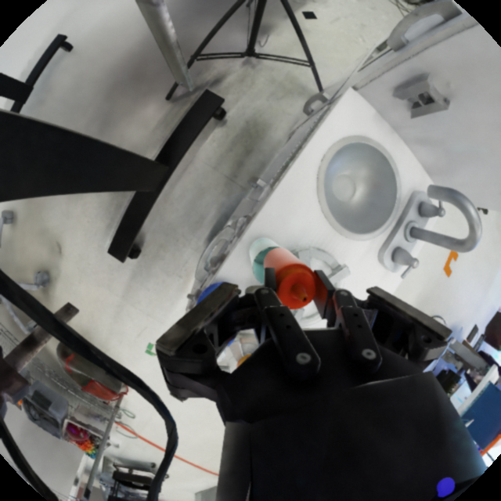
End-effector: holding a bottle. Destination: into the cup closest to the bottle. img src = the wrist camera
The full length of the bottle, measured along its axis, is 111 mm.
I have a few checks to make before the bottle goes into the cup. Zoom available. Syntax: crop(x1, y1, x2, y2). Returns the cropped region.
crop(220, 190, 350, 320)
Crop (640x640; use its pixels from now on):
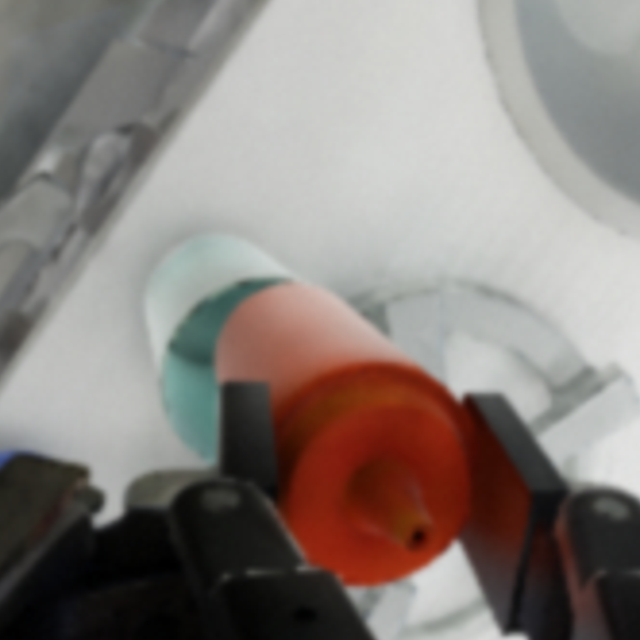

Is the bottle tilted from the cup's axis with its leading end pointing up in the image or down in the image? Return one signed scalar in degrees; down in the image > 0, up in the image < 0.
6

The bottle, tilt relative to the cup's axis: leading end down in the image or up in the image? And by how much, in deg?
6 deg down

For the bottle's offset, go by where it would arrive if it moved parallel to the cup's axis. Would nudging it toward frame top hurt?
Yes

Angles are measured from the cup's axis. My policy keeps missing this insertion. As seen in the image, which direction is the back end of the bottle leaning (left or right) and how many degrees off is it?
Left, 6 degrees

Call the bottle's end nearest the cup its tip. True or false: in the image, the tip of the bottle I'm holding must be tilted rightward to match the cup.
False
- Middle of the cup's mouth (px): (263, 378)
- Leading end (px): (291, 358)
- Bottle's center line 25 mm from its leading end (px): (308, 385)
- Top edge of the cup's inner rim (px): (266, 281)
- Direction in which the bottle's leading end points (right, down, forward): [-0.02, -0.16, 0.99]
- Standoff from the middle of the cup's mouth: 4 mm
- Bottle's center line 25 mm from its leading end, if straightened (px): (320, 397)
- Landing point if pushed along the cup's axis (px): (286, 352)
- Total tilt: 8 deg
